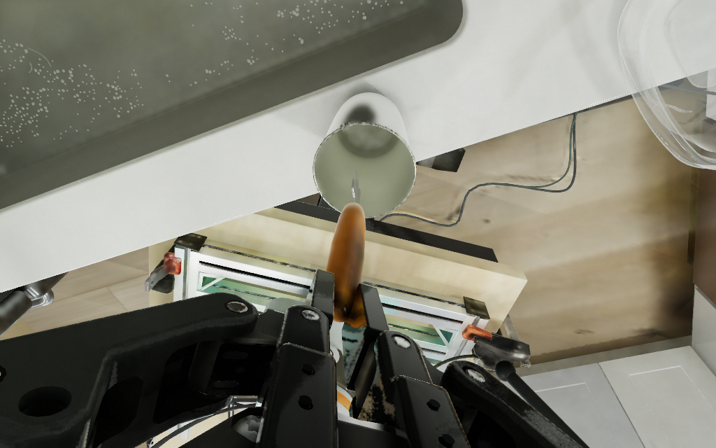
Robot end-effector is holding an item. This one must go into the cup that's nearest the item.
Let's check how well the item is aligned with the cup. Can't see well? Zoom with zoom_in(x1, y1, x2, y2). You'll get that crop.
zoom_in(260, 50, 480, 270)
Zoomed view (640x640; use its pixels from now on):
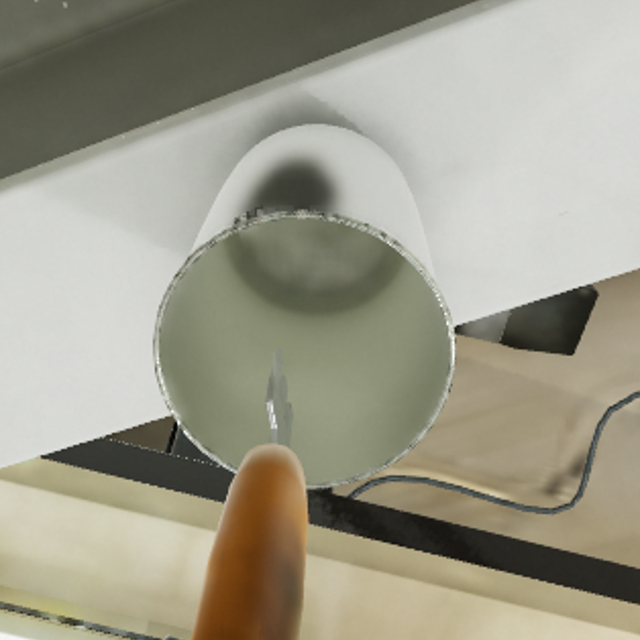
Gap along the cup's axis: 22.2 mm
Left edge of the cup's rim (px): (159, 344)
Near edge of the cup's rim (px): (319, 219)

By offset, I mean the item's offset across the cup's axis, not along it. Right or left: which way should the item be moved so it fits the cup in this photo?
right

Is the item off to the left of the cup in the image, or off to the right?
It's off to the left.
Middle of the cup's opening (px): (303, 360)

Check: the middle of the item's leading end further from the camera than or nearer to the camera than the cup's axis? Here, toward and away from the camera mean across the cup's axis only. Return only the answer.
Nearer

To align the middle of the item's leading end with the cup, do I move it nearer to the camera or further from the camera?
Further
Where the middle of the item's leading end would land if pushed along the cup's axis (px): (289, 337)
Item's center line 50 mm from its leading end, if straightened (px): (267, 513)
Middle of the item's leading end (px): (284, 381)
